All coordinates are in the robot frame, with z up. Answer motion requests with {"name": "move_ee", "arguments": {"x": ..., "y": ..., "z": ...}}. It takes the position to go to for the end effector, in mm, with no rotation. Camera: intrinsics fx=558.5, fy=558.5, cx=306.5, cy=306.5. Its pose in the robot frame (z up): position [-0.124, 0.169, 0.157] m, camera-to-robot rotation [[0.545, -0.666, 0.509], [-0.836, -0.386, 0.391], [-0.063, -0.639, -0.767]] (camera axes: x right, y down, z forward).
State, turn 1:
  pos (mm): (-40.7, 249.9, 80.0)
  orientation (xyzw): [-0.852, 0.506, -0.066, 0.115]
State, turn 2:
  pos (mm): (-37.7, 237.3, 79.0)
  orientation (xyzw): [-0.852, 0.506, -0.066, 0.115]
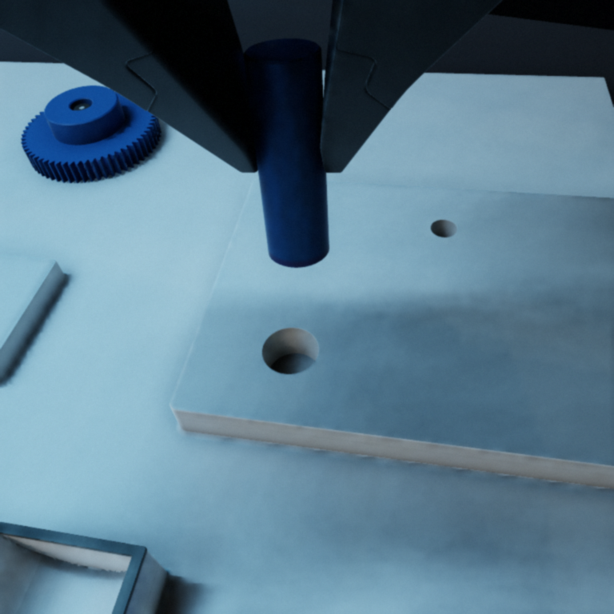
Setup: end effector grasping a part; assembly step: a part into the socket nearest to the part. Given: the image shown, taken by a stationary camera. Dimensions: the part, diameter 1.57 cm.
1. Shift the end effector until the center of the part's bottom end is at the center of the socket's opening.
{"name": "move_ee", "arguments": {"x": -45.5, "y": 238.3, "z": 43.8}}
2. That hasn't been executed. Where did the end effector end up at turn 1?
(-40.7, 249.9, 80.0)
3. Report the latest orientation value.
[-0.852, 0.506, -0.066, 0.115]
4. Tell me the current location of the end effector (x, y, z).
(-37.7, 237.3, 79.0)
